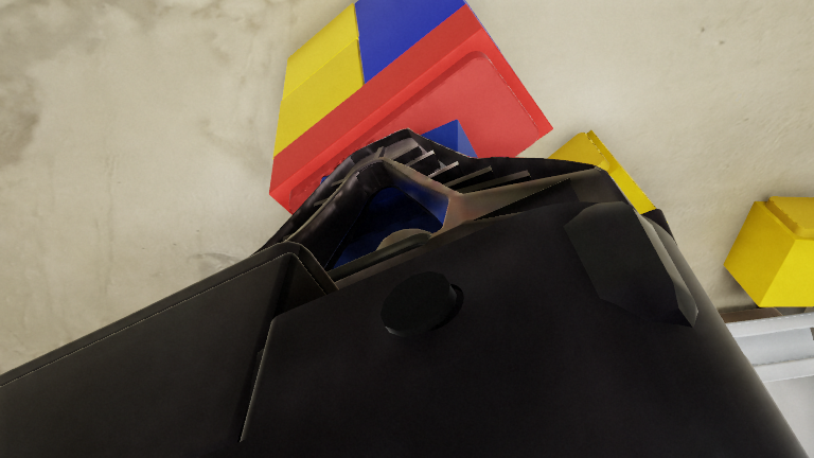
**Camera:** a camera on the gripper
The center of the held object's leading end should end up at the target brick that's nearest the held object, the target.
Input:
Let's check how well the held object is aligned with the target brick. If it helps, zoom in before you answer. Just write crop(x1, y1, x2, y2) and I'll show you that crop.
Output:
crop(180, 0, 630, 450)
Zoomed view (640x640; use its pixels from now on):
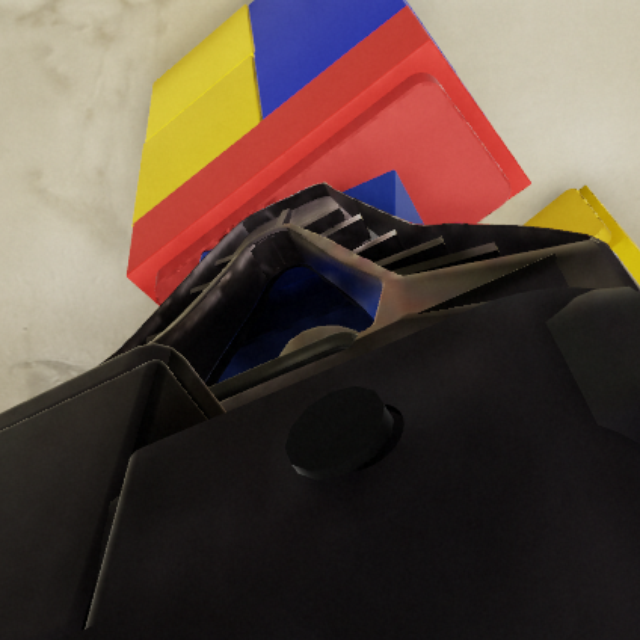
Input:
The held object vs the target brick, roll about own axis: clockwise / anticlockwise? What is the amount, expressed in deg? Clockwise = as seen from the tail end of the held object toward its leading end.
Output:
9 deg clockwise
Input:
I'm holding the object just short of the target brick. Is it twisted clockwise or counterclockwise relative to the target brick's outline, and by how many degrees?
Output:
Clockwise, 9 degrees.
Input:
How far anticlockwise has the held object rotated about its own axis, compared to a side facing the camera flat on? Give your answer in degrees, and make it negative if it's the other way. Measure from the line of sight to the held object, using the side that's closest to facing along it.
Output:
31
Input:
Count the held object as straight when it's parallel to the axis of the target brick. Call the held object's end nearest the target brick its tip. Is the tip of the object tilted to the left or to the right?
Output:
The tip is tilted to the right.
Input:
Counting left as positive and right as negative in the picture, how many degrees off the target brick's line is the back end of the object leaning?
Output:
10°
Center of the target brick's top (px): (330, 244)
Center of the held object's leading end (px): (344, 294)
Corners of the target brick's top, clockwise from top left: (145, 292), (432, 72), (520, 195), (248, 384)
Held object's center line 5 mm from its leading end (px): (343, 314)
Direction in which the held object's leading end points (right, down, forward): [0.07, -0.61, 0.79]
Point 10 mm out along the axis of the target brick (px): (338, 275)
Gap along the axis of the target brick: 15.5 mm
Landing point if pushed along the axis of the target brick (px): (332, 244)
